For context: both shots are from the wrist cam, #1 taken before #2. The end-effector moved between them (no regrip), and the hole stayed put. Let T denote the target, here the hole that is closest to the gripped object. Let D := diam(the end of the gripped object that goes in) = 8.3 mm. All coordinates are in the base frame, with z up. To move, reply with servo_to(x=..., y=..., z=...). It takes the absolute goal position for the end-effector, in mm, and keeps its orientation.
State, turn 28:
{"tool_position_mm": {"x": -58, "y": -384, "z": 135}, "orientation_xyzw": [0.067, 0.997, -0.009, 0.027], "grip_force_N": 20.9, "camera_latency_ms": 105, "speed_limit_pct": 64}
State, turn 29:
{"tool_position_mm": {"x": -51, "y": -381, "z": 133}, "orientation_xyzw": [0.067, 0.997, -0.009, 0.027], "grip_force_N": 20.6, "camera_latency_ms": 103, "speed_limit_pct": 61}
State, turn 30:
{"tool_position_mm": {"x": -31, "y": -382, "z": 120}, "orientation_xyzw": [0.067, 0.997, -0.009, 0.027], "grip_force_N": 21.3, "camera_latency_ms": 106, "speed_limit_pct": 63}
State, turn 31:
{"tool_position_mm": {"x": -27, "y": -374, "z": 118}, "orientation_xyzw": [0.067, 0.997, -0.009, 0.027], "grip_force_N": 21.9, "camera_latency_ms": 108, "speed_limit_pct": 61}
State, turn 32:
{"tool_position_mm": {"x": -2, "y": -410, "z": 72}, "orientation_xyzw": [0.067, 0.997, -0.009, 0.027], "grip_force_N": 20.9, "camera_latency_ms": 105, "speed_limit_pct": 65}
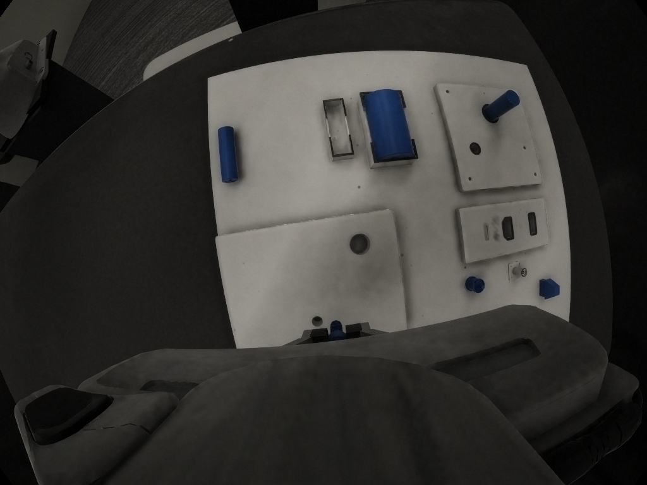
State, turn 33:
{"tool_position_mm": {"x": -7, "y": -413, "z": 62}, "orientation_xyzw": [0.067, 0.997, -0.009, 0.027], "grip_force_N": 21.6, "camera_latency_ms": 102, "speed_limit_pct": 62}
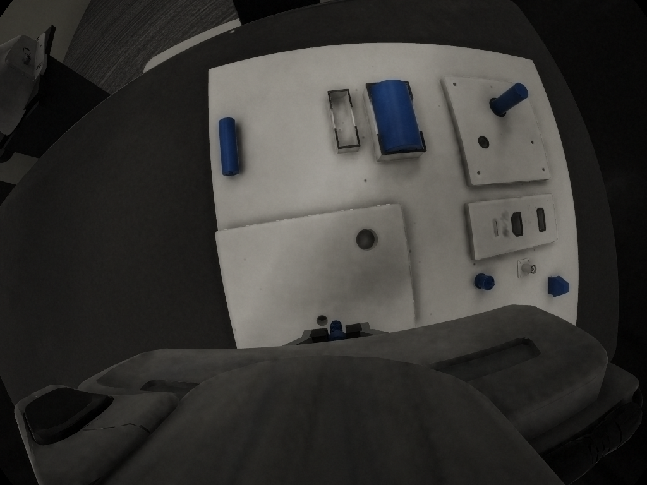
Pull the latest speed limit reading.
62%
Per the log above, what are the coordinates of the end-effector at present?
{"x": -7, "y": -413, "z": 62}
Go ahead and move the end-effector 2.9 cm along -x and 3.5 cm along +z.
servo_to(x=-36, y=-413, z=97)
